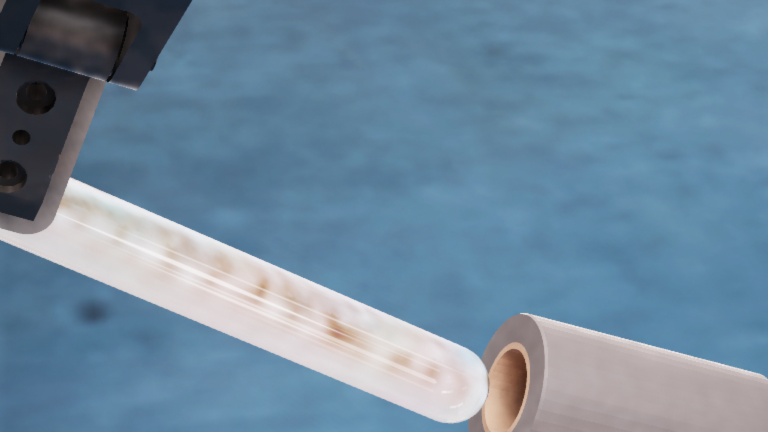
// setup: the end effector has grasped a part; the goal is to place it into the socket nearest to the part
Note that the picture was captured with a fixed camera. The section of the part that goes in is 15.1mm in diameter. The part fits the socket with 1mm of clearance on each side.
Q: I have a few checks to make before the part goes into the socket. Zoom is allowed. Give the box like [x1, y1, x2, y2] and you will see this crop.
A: [190, 12, 610, 432]
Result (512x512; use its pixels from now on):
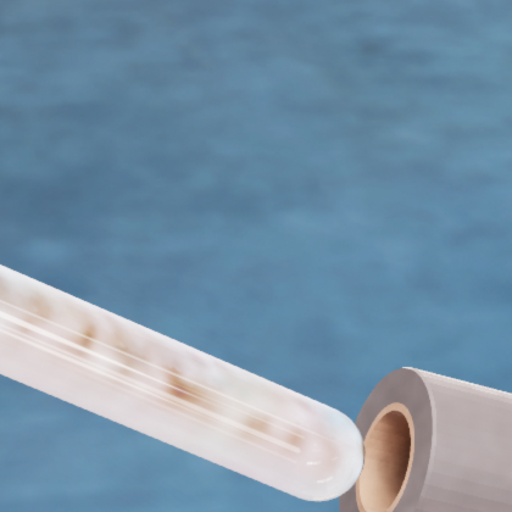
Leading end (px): x=357, y=470
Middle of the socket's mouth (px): x=384, y=462
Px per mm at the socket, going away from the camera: 2.7
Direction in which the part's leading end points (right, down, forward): [0.85, 0.38, 0.35]
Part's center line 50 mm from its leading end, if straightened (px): x=67, y=400
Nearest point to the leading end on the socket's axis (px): x=359, y=456
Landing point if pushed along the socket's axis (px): x=382, y=476
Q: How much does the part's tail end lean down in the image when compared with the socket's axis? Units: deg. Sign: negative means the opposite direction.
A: -8
